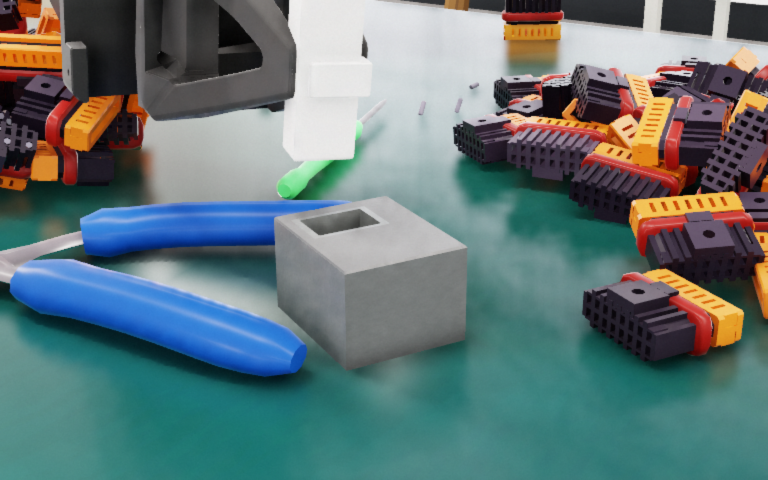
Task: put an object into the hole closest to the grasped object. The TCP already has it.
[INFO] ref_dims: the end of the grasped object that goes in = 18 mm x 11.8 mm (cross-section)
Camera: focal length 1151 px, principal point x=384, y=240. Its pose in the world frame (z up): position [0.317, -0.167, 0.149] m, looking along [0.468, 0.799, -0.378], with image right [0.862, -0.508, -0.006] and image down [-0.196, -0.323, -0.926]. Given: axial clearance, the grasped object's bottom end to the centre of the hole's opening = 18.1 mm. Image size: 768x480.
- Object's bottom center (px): x=317, y=154
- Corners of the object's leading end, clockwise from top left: x=282, y=148, x=341, y=146, x=354, y=159, x=293, y=162
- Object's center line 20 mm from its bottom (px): x=321, y=86
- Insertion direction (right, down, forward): [0.01, 0.93, 0.38]
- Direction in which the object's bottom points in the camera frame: [-0.08, 0.92, 0.40]
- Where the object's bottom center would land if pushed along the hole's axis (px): x=319, y=213
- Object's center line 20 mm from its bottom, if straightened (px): x=315, y=86
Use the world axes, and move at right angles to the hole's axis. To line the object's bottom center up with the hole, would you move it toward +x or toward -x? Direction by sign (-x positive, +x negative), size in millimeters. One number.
-1.8
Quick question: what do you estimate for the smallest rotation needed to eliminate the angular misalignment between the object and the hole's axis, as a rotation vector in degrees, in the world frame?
[-3, -4, 0]
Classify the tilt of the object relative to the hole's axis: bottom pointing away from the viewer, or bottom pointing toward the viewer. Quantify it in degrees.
1° away
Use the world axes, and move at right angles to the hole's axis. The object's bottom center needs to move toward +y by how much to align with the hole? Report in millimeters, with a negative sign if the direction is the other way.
-9.2
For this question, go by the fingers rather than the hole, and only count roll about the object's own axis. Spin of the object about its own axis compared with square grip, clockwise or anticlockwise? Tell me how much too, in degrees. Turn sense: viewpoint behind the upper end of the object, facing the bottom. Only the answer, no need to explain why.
8° clockwise
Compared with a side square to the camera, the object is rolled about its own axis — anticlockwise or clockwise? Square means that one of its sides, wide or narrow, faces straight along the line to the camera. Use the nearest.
Anticlockwise
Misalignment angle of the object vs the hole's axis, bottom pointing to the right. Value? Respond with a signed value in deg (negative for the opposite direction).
-5
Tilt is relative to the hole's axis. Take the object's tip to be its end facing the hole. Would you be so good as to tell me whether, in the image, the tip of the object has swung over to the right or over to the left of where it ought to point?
It has swung 5° over to the left.
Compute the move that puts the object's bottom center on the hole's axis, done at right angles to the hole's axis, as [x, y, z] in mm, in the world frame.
[1.8, -9.2, 0.0]
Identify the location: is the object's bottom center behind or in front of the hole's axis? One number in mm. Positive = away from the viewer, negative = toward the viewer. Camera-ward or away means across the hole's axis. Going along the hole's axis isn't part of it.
7.3
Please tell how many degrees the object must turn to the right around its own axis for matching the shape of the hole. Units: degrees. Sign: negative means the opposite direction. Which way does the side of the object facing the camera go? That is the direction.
9
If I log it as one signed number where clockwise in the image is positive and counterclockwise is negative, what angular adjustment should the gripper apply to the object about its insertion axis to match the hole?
-9°
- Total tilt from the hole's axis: 5°
